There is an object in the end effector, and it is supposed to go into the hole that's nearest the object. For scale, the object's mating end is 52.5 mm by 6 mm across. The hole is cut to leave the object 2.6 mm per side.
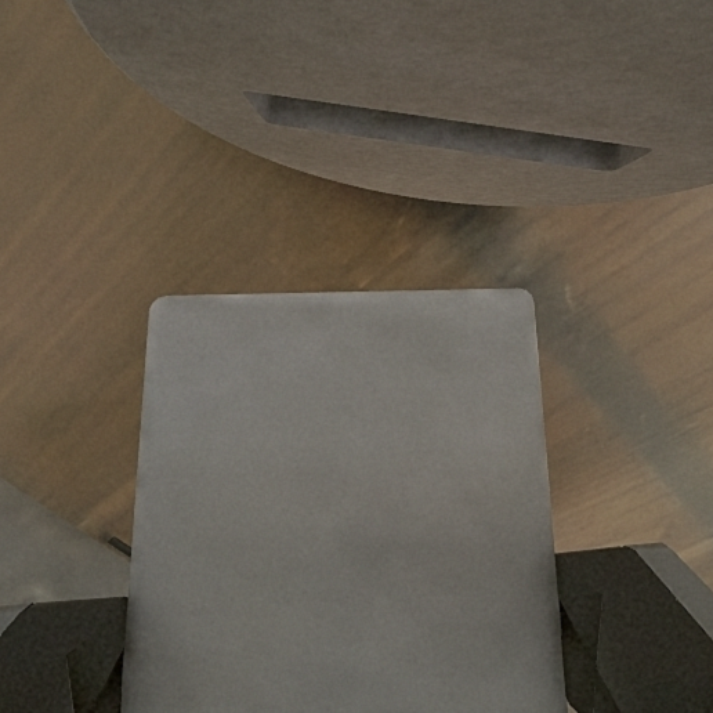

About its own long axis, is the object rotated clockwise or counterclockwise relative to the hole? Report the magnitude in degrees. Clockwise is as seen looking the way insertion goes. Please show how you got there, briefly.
Across its leading end, its midline runs from [165, 287] to [525, 288]
Matched to the hole, that would run from [174, 289] to [532, 287]
So it's rolled about 6° clockwise
Final answer: 6 deg clockwise

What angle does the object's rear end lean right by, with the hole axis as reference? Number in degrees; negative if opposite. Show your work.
Leading end at [354, 288]
50 mm back along its center line: [352, 682]
If it were straight, that would be at [302, 651]
The difference has a component of 54.1 px right
At about 7.61 px/mm, that's 54.1 / 7.61 = 7.1 mm
Its rear end leans asin(7.1 / 50) = 8° that way, so its leading end points left
Final answer: +8
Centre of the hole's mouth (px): [443, 135]
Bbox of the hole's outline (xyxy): [239, 90, 656, 172]
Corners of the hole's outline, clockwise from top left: [239, 90], [656, 149], [612, 172], [266, 123]
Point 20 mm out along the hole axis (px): [425, 266]
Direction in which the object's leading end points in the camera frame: [-0.01, -0.99, 0.12]
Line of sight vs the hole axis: 69 deg

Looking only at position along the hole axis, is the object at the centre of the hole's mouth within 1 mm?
No
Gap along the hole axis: 24.7 mm
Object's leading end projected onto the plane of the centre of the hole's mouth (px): [379, 117]
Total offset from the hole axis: 10.2 mm
